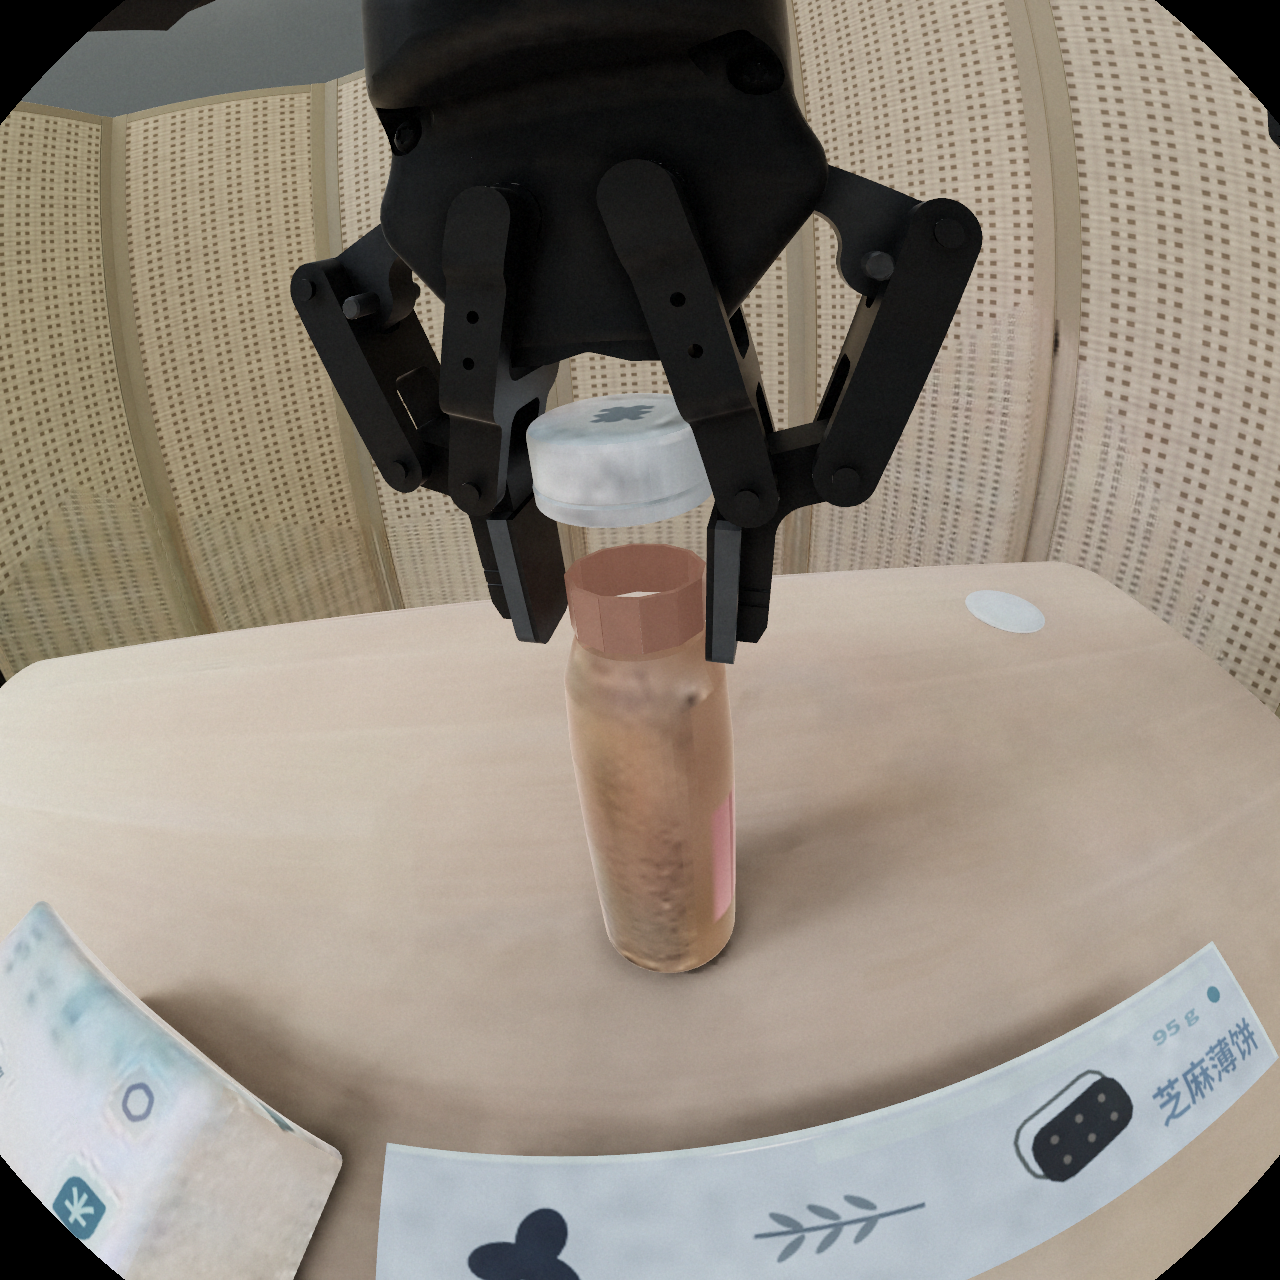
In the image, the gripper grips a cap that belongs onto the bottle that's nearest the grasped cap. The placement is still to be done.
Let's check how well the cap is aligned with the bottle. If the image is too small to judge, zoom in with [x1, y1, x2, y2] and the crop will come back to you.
[450, 340, 740, 630]
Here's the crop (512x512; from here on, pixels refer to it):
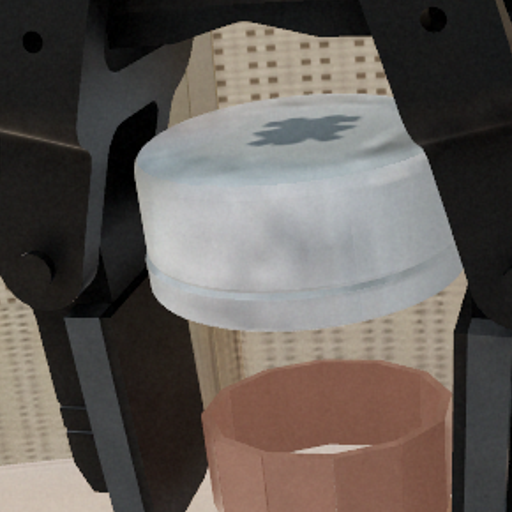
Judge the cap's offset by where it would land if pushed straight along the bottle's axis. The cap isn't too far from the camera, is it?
No, it isn't.
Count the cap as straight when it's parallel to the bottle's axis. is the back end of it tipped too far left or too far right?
left
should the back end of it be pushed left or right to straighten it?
right
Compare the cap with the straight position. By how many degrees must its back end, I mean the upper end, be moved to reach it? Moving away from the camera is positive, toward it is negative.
+8°
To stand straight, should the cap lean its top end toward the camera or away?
away
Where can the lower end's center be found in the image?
[308, 259]
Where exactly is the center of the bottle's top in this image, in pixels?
[326, 402]
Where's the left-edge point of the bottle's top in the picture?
[201, 411]
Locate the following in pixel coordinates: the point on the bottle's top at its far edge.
[322, 357]
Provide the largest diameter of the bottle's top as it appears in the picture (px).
249 px
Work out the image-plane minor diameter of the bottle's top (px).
99 px
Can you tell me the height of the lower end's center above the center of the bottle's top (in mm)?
21.5 mm
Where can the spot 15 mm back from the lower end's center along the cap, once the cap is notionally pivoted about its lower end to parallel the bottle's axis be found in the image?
[300, 145]
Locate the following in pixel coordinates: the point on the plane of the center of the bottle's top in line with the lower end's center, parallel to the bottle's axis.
[320, 411]
